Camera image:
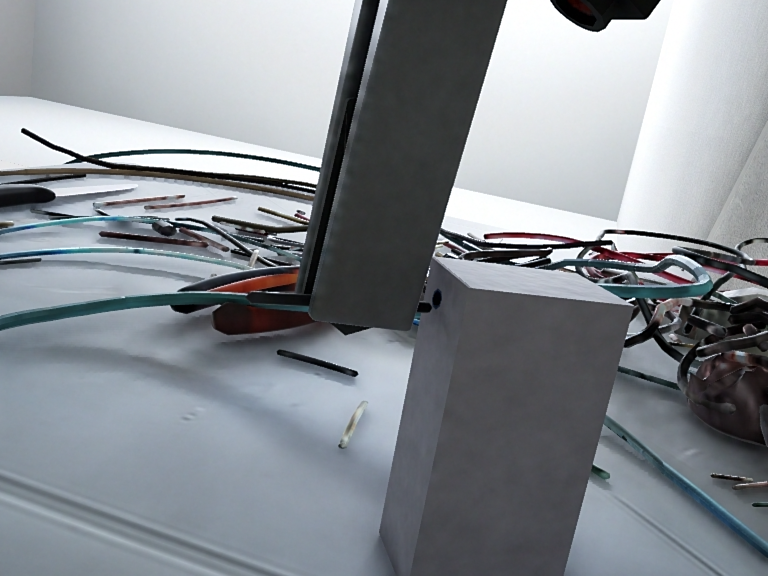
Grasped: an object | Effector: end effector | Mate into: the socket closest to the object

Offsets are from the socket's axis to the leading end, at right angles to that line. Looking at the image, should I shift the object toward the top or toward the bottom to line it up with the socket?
Shift it toward the top of the image.
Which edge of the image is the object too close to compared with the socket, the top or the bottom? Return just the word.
bottom
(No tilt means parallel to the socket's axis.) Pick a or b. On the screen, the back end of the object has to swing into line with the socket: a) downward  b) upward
b
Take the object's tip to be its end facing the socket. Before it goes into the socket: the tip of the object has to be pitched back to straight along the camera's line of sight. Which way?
Toward the lens
